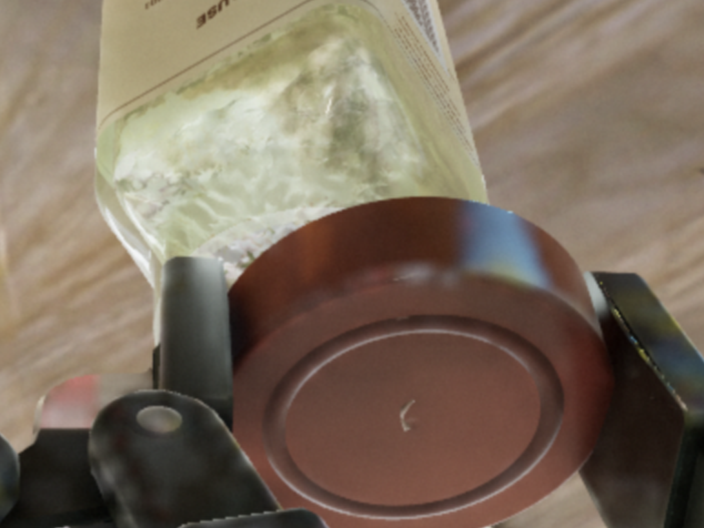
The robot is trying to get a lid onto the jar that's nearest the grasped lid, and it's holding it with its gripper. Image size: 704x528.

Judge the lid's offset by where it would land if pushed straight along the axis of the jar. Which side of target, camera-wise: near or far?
Near.
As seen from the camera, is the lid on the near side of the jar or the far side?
near
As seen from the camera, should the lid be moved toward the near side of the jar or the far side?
far
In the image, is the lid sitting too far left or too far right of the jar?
Right
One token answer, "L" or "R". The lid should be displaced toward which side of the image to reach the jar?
L
